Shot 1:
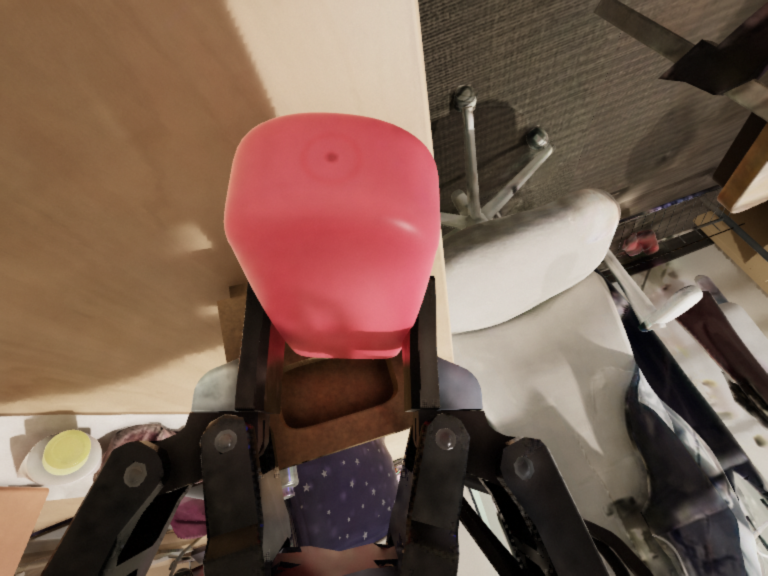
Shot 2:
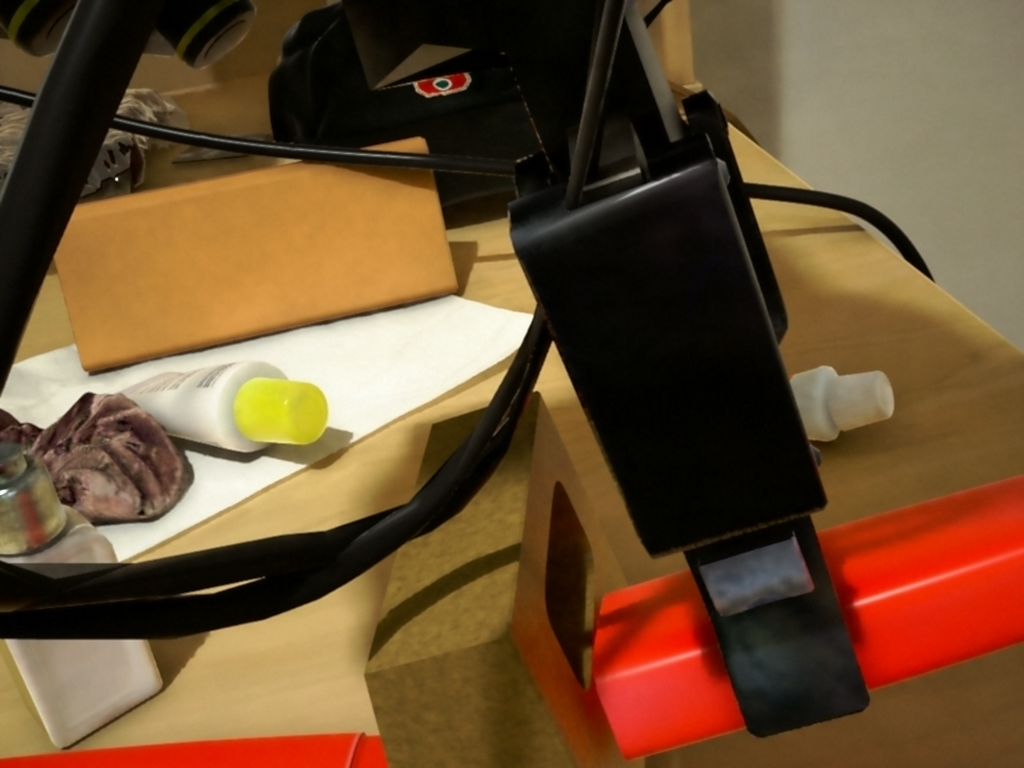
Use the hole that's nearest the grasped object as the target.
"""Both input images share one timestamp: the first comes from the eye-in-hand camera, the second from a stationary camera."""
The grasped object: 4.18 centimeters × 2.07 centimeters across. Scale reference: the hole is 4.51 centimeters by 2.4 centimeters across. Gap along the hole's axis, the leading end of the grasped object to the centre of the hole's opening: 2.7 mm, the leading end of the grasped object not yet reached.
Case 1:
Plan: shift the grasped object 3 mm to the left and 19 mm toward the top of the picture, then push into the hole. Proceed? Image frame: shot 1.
Not yet. That move goes the wrong way. Swing the grasped object's tail end 3° to the right, pivoting on its leading end. Turn it 17° anticlockwise, as seen from its tail end. Move the grasped object 3 mm to the left and 19 mm toward the bottom of the picture. Then slide it straight in.
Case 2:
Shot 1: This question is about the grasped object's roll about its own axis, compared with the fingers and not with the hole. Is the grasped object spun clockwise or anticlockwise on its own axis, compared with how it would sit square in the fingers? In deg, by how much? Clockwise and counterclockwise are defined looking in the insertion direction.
clockwise, 1°
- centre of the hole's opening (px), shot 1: (336, 383)
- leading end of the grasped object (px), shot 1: (347, 331)
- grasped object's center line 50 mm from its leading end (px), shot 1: (343, 291)
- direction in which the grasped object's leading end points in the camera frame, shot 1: [-0.07, 0.33, 0.94]
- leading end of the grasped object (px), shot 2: (615, 671)
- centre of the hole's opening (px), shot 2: (571, 579)
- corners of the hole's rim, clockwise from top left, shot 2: (555, 467), (595, 555), (590, 705), (541, 609)
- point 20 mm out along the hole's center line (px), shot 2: (668, 553)
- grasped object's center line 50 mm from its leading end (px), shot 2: (867, 597)
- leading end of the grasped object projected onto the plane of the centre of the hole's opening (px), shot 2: (602, 675)
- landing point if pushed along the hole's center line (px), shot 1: (347, 333)
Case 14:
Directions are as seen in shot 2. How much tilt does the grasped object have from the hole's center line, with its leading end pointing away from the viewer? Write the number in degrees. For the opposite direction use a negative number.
-2
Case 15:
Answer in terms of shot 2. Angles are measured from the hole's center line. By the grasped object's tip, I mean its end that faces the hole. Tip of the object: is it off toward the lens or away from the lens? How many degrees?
Toward the lens, 2°
